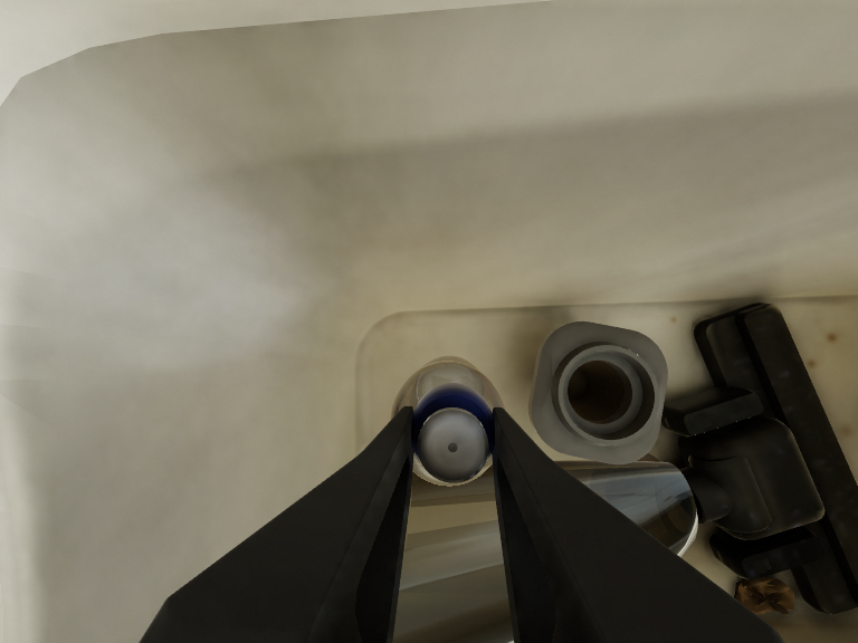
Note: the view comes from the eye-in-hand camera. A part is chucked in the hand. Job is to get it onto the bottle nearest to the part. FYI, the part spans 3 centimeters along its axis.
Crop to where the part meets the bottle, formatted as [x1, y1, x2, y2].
[340, 310, 530, 500]
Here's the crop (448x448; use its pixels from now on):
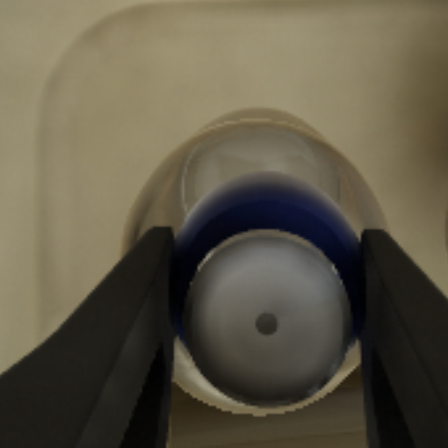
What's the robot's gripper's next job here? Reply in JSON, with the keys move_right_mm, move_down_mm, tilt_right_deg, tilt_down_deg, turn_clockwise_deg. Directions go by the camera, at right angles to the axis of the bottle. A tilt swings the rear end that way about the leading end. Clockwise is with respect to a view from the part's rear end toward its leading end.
{"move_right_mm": -1.9, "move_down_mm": 11.6, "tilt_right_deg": 0, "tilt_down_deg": 0, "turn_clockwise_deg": 0}
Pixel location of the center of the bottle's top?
(253,336)
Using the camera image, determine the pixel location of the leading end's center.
(266,263)
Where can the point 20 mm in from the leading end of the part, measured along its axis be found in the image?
(266,299)
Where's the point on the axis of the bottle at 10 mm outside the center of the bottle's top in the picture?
(252,358)
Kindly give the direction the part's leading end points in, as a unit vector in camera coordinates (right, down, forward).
[0.07, 0.07, 1.00]
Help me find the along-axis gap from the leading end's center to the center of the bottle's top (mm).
5
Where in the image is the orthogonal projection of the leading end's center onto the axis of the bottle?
(253,346)
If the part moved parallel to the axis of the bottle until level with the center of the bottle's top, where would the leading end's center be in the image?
(266,256)
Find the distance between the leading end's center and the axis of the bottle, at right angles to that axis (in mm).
12
